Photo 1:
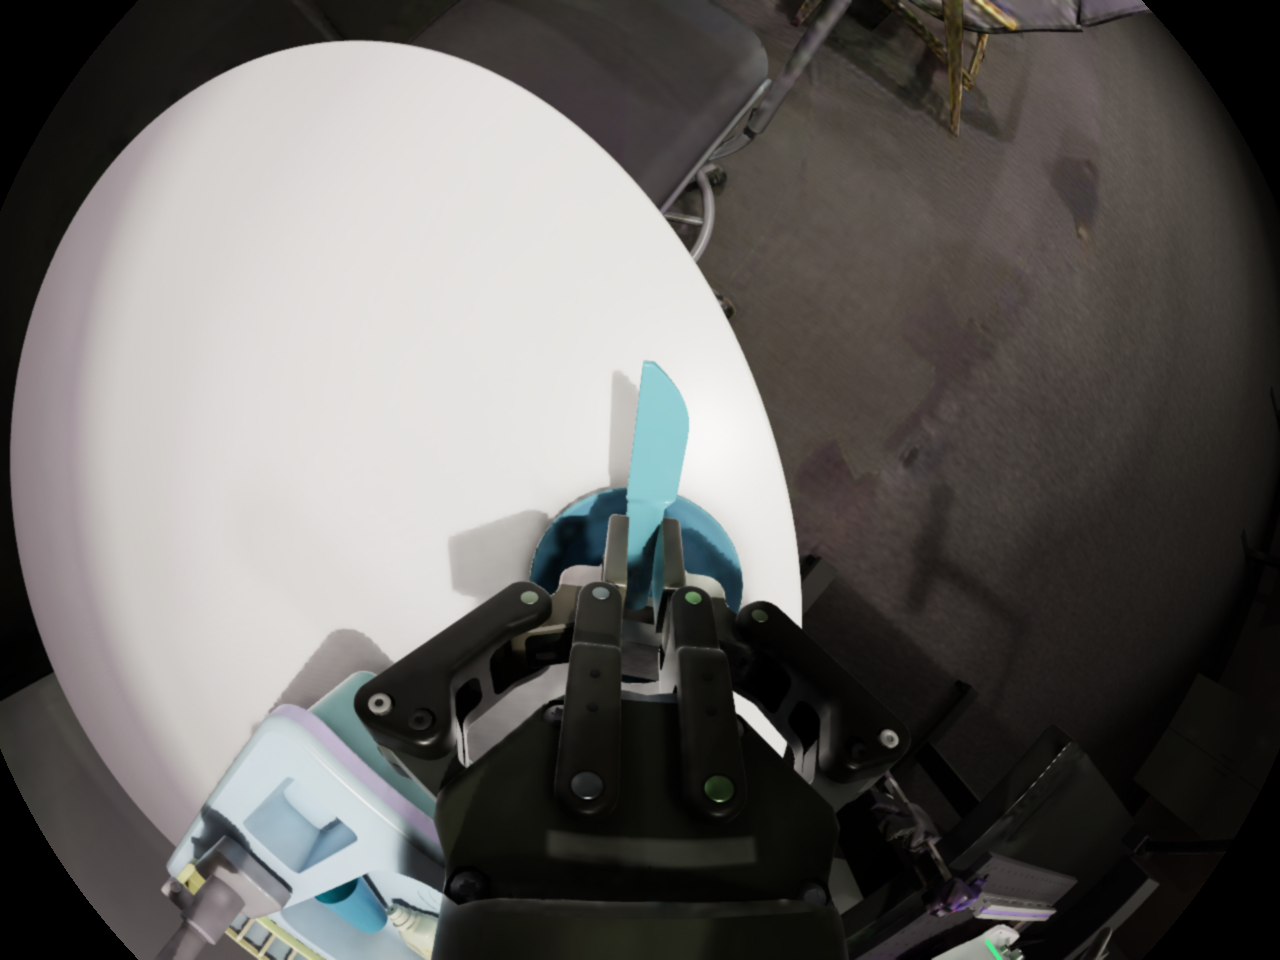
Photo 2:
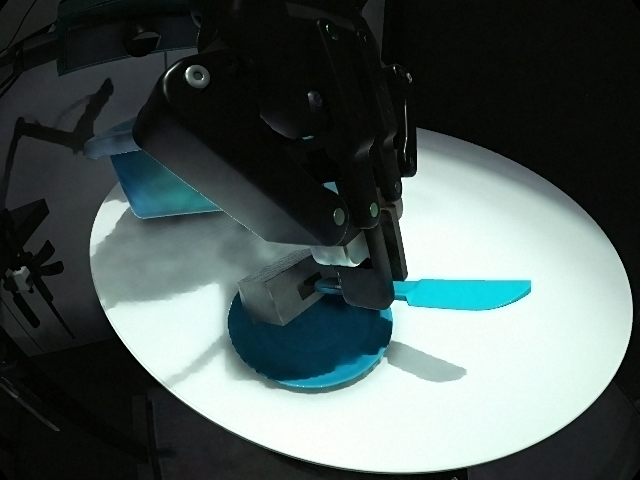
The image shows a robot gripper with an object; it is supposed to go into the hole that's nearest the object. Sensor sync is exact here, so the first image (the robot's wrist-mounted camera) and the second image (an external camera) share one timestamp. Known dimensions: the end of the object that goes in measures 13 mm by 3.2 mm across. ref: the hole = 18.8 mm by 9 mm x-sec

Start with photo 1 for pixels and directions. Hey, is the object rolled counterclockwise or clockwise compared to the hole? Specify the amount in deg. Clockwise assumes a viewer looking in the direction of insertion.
0°

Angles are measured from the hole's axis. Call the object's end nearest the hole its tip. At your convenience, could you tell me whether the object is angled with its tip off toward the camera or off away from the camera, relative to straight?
Toward

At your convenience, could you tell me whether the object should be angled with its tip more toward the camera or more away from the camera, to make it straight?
Away

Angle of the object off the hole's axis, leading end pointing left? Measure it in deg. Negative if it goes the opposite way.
-1

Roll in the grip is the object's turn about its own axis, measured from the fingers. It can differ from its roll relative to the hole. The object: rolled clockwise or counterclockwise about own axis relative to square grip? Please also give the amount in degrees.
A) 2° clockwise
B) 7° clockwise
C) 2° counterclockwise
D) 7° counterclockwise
B
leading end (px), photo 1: (630, 607)
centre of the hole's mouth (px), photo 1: (635, 612)
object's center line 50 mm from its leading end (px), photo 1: (644, 512)
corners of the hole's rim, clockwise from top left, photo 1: (615, 599), (658, 608), (656, 625), (611, 616)
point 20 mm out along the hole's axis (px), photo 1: (640, 583)
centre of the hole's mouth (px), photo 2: (311, 285)
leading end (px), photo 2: (317, 283)
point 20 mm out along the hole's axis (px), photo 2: (338, 285)
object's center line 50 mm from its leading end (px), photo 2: (403, 290)
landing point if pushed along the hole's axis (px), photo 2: (313, 283)
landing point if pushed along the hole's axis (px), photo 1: (630, 611)

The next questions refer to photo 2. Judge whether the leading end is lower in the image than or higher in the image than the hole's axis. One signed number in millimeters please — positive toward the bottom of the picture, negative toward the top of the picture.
-1.1

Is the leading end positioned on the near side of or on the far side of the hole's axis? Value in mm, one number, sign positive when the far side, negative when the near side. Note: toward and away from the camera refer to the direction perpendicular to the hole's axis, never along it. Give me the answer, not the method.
1.9

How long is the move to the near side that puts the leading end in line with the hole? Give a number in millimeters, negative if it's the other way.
1.9
